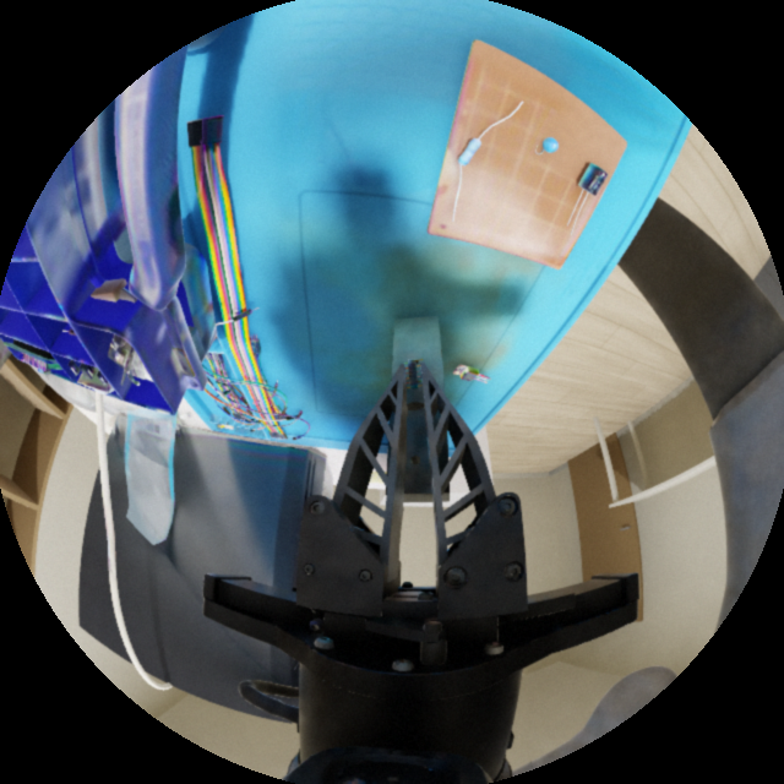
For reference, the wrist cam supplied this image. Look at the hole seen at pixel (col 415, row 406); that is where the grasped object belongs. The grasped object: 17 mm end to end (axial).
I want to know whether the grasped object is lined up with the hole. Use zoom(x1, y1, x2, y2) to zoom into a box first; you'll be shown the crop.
zoom(350, 310, 480, 440)
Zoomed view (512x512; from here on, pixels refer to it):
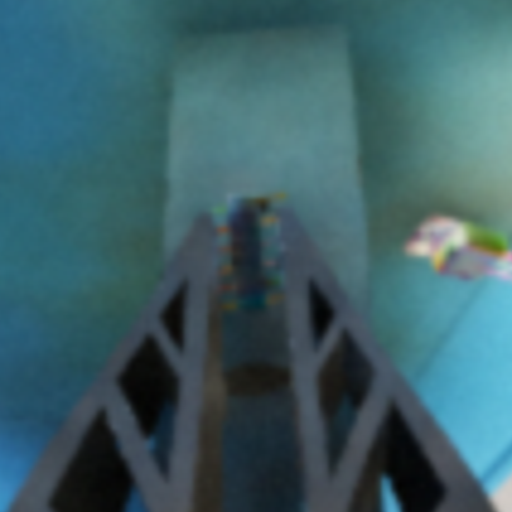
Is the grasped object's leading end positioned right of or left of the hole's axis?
right
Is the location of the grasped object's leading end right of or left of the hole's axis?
right
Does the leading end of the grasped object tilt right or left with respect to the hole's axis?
left
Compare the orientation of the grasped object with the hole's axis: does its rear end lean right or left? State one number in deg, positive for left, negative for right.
-5
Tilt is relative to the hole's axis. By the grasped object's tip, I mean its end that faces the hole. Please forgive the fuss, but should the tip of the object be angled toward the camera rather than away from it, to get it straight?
No
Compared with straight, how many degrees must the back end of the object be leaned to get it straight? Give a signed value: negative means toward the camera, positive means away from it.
-7°
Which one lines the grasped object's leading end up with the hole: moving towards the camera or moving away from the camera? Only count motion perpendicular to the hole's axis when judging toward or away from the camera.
towards
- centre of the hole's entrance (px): [257, 379]
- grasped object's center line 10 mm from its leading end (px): [252, 246]
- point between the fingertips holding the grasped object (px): [252, 249]
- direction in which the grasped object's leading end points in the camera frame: [0.11, 0.65, 0.75]
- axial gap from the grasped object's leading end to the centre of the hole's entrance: 0.8 mm
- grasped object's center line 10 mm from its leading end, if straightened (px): [246, 256]
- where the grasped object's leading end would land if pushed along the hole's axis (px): [257, 311]
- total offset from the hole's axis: 9.2 mm
